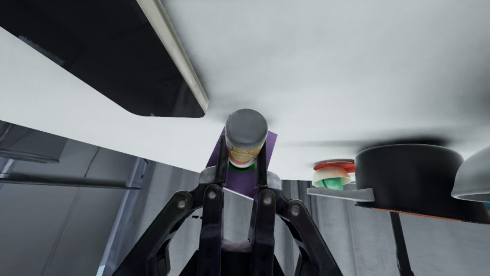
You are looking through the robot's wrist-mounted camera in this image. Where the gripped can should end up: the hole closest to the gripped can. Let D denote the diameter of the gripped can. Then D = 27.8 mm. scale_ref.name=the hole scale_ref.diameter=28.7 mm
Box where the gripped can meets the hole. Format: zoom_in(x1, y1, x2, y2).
zoom_in(190, 110, 290, 210)
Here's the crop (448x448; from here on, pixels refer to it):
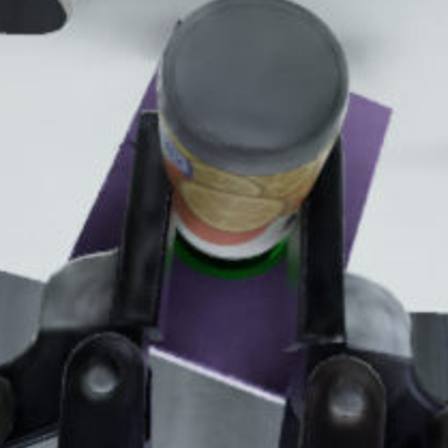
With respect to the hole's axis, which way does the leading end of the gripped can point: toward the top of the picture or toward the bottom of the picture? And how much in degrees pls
6° down
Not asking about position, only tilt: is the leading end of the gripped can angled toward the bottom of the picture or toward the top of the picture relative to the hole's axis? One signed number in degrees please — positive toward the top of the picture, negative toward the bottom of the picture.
-6
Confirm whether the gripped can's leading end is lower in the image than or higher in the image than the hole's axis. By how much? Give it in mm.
0.1 mm lower
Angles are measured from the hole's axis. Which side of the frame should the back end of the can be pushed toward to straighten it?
Right
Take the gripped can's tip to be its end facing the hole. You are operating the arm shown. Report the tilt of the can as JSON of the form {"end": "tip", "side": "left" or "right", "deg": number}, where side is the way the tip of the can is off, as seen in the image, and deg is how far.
{"end": "tip", "side": "right", "deg": 6}
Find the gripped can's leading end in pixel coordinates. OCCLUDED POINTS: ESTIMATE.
(233, 195)
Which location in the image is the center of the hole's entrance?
(231, 202)
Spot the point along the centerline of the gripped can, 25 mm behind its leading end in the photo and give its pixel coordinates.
(242, 145)
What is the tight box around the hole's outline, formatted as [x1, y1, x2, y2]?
[165, 139, 295, 270]
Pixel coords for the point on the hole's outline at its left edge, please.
(164, 199)
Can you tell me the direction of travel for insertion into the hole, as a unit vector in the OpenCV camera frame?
[-0.19, 0.34, 0.92]
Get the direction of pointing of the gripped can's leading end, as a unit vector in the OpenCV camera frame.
[-0.08, 0.44, 0.90]
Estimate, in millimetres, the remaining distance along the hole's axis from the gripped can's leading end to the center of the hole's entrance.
6.4 mm
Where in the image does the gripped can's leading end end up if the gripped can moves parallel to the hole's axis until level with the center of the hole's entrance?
(228, 202)
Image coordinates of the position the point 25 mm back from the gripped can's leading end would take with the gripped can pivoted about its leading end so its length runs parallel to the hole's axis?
(257, 160)
